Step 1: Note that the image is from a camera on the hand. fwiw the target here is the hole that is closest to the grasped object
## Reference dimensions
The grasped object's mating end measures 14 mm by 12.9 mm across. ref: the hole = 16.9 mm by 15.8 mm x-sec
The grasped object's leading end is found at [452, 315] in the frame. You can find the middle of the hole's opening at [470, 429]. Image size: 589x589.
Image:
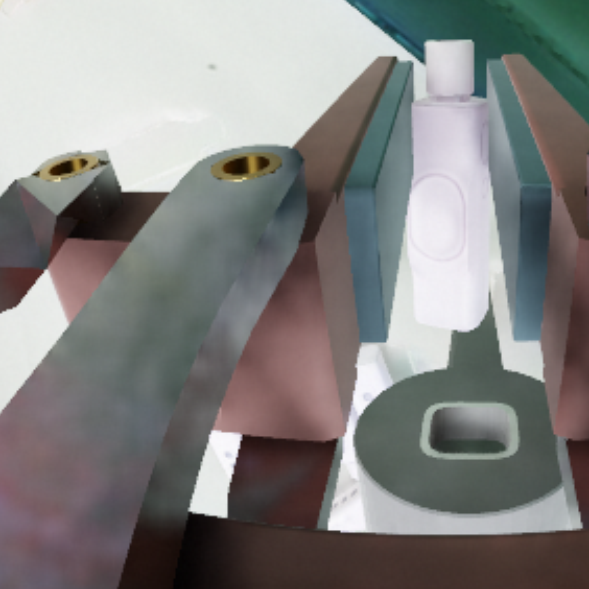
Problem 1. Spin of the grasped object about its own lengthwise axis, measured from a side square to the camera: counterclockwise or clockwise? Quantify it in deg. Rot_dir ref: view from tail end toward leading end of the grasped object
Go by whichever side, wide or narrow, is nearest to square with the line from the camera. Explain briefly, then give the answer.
Across its leading end, its midline runs from [421, 310] to [483, 321]
Square to the camera, that would run from [419, 315] to [485, 315]
So it's rolled about 21° clockwise
Answer: clockwise, 21°
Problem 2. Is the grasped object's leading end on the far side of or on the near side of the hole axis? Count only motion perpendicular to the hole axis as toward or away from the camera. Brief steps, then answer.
Leading end at [452, 315], hole at [470, 429]
Gap along the axis ≈ 21.1 mm
Pushed straight in, it lands at [453, 394]
Its miss has a component of 35.4 px to the far side
Scale that way ≈ 2.79 px/mm
Offset = 35.4 / 2.79 = 12.7 mm
Answer: far side
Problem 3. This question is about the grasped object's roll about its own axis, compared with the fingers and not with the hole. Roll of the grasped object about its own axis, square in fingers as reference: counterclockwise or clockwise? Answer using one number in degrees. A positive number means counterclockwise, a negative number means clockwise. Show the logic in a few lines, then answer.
Across its leading end, its midline runs from [421, 310] to [483, 321]
Square in the fingers, that would run from [419, 315] to [485, 315]
So it's rolled about 20° clockwise
Answer: -20
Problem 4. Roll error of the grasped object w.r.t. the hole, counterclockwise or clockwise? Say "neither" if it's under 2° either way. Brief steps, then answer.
Across its leading end, its midline runs from [421, 310] to [483, 321]
Matched to the hole, that would run from [419, 315] to [485, 315]
So it's rolled about 18° clockwise
Answer: clockwise
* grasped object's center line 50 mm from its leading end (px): [449, 77]
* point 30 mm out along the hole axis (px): [470, 307]
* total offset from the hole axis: 13.2 mm
